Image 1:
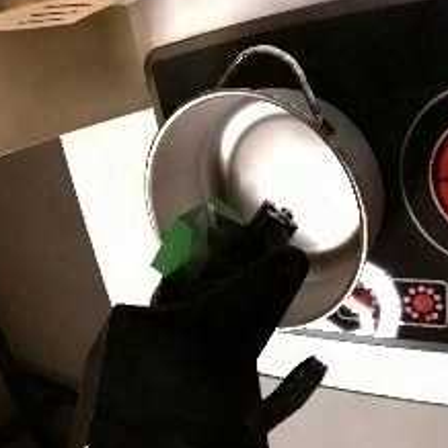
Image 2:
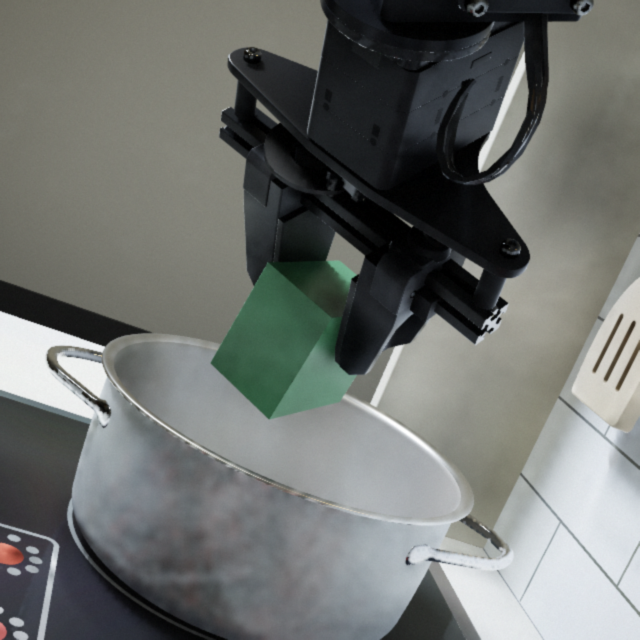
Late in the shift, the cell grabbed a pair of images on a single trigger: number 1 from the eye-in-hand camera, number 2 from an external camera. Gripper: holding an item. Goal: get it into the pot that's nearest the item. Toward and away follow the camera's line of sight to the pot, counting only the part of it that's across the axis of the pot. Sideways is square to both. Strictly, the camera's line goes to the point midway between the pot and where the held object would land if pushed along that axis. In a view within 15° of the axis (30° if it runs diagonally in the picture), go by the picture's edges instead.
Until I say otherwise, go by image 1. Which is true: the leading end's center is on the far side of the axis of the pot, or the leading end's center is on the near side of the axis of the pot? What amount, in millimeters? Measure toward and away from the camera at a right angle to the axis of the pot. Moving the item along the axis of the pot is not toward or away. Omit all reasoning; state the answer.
5 mm to the far side
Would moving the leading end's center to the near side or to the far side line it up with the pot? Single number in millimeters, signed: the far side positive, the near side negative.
-5
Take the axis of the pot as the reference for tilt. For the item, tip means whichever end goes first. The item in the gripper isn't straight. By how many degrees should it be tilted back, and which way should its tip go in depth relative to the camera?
14°, tip toward the camera
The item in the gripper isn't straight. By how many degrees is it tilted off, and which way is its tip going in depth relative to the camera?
14°, tip away from the camera
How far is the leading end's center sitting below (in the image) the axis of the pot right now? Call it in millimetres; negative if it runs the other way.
7
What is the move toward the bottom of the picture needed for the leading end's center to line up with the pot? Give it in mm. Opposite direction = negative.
-7
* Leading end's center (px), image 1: (234, 243)
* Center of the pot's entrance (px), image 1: (241, 219)
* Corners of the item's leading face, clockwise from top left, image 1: (214, 196), (284, 247), (253, 288), (188, 238)
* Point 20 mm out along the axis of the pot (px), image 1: (217, 235)
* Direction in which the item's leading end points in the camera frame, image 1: [0.41, -0.28, 0.87]
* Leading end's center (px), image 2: (277, 383)
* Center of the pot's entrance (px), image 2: (292, 417)
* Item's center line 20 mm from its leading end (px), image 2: (308, 331)
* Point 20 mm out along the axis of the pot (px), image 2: (317, 359)
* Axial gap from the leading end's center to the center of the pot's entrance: 8 mm
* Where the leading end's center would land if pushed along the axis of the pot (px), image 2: (266, 408)
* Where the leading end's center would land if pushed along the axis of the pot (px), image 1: (244, 236)
